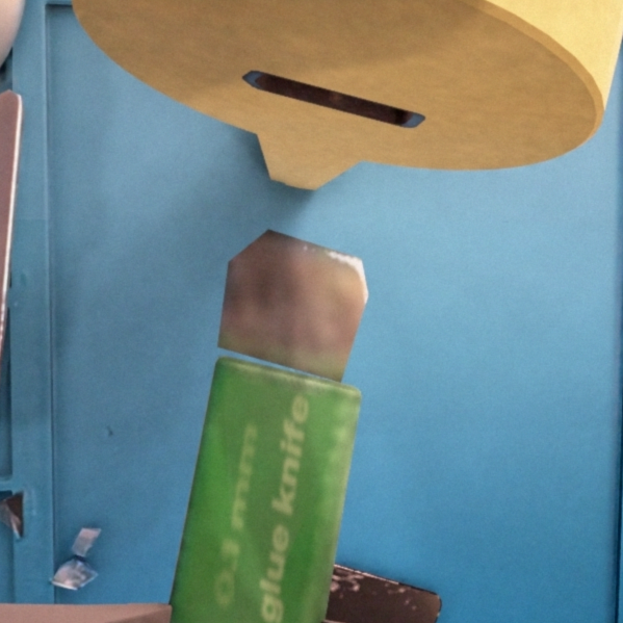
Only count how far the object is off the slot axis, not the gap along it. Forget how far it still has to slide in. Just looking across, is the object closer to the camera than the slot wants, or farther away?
closer
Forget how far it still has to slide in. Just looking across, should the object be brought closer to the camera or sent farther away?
farther away
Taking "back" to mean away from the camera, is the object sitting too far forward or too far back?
too far forward
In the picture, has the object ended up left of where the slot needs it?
No
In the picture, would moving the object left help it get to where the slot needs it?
Yes
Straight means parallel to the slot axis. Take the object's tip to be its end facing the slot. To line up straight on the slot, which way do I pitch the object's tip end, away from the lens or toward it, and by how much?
Toward the lens, 2°
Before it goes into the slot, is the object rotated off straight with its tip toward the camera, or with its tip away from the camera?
It's rotated with its tip away from the camera.
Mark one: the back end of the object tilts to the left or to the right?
right
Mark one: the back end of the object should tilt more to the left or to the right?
left
